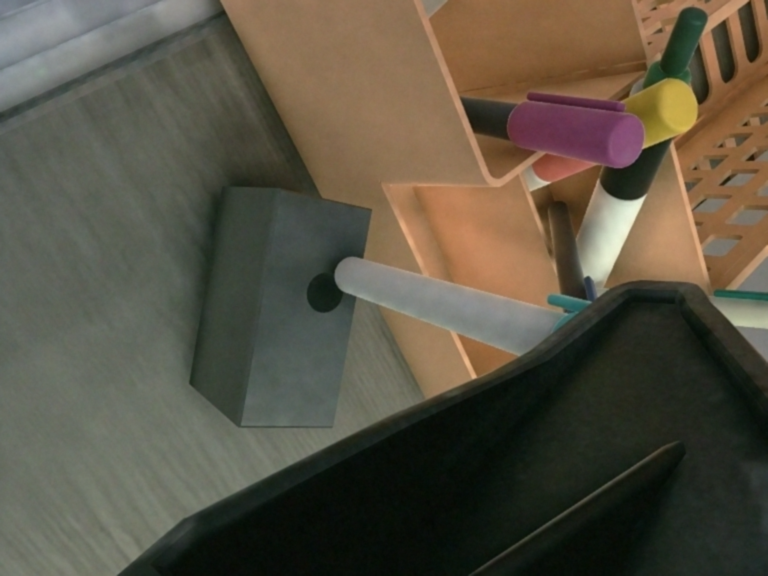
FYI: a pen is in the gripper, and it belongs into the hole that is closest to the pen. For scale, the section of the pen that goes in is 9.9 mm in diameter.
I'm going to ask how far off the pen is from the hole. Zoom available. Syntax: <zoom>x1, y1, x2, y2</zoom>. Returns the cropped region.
<zoom>270, 170, 440, 340</zoom>
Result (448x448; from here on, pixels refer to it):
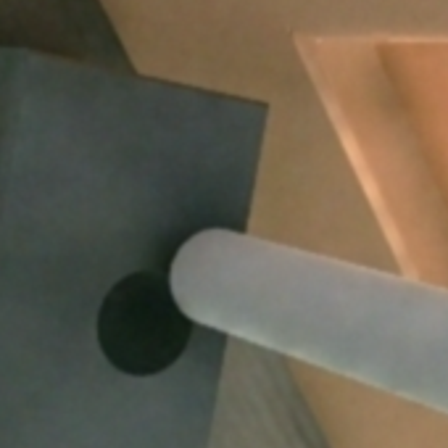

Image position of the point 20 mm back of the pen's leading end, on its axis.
(308,306)

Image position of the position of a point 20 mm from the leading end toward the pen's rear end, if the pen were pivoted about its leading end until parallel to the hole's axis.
(311,300)

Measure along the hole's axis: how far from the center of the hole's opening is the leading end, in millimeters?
2 mm

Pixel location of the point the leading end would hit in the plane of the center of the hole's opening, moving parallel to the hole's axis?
(197,271)

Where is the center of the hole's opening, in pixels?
(145,323)

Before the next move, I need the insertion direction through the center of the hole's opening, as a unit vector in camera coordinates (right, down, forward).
[-0.54, -0.14, 0.83]

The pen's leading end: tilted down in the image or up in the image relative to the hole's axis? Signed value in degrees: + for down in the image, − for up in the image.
-2

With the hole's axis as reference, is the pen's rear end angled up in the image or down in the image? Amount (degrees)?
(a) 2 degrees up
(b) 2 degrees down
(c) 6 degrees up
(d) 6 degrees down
b

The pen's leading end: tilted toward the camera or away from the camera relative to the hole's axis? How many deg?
0 degrees

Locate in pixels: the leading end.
(208,274)

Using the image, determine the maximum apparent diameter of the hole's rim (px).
108

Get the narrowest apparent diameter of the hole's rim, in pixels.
94

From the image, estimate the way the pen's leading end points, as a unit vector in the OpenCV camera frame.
[-0.52, -0.17, 0.84]

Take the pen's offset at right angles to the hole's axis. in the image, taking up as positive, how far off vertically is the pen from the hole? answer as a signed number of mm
+7 mm

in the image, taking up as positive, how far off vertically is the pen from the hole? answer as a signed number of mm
+7 mm

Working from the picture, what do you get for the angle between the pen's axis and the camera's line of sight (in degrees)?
30

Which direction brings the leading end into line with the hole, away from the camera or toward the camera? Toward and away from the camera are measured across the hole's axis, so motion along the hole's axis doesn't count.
toward

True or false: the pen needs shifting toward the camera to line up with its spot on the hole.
True

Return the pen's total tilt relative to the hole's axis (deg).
2
